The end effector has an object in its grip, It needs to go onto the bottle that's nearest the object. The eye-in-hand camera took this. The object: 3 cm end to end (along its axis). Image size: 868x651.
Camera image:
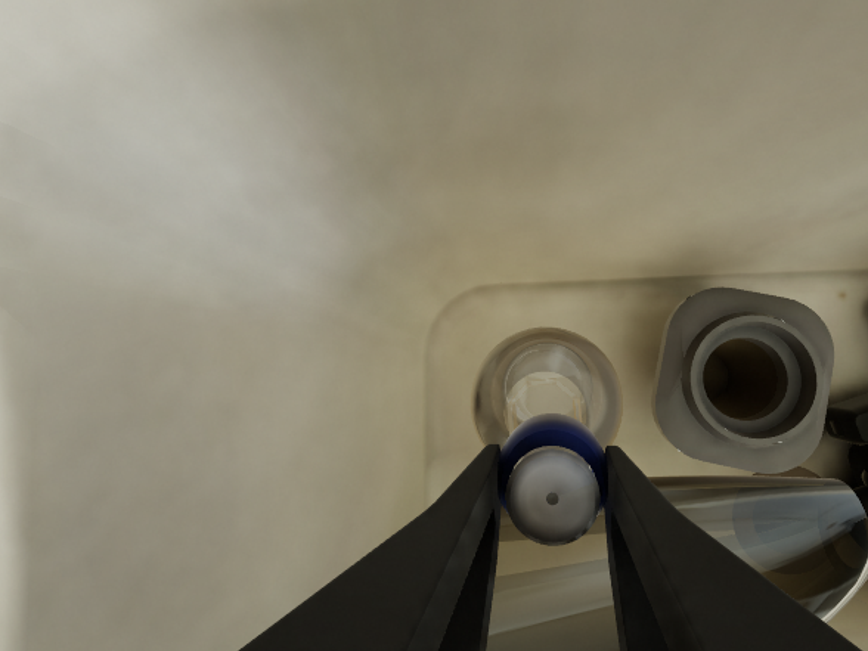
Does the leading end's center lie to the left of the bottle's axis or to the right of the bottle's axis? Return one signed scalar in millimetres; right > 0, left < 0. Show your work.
Leading end at (552, 465), bottle at (544, 417)
Gap along the axis ≈ 4.9 mm
Pushed straight on, it lands at (552, 461)
Its miss has a component of 7.3 px right
Scale that way ≈ 3.74 px/mm
Offset = 7.3 / 3.74 = 2.0 mm
Answer: 2.0

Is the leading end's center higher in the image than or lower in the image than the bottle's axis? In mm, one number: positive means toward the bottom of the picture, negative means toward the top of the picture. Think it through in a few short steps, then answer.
Leading end at (552, 465), bottle at (544, 417)
Gap along the axis ≈ 4.9 mm
Pushed straight on, it lands at (552, 461)
Its miss has a component of 44.1 px toward the bottom of the picture
Scale that way ≈ 3.79 px/mm
Offset = 44.1 / 3.79 = 11.6 mm
Answer: 11.6
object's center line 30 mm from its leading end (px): (552, 498)
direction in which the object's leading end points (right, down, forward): [0.07, 0.07, 1.00]
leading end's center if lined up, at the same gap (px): (544, 419)
